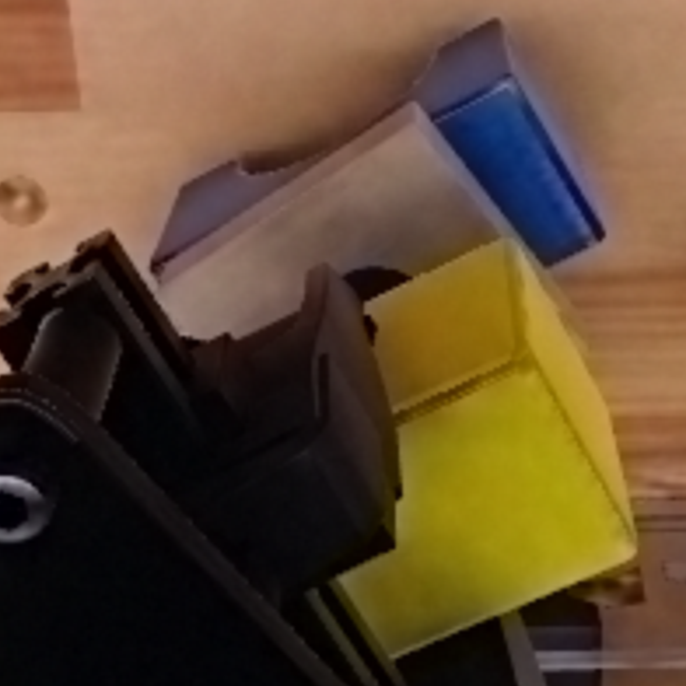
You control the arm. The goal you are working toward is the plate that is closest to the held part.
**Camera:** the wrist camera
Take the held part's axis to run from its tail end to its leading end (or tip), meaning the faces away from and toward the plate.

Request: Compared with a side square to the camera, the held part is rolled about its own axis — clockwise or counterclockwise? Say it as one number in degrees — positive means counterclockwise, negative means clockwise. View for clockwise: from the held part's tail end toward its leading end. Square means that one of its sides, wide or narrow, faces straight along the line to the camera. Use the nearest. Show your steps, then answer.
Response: Across its leading end, its midline runs from (145, 511) to (562, 320)
Square to the camera, that would run from (110, 398) to (584, 439)
So it's rolled about 33° counterclockwise
=> 33
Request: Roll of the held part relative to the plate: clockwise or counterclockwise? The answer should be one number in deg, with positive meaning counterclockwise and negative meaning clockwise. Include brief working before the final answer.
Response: Across its leading end, its midline runs from (145, 511) to (562, 320)
Matched to the plate, that would run from (163, 534) to (545, 294)
So it's rolled about 8° clockwise
=> -8
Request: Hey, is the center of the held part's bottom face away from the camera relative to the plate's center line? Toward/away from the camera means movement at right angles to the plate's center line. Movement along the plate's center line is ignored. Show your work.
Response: Leading end at (347, 418), plate at (372, 324)
Gap along the axis ≈ 18.1 mm
Pushed straight on, it lands at (354, 344)
Its miss has a component of 21.1 px away from the camera
Scale that way ≈ 6.26 px/mm
Offset = 21.1 / 6.26 = 3.4 mm
=> yes
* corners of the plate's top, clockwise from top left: (148, 295), (414, 117), (595, 353), (335, 509)
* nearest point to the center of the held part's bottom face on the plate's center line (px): (368, 397)
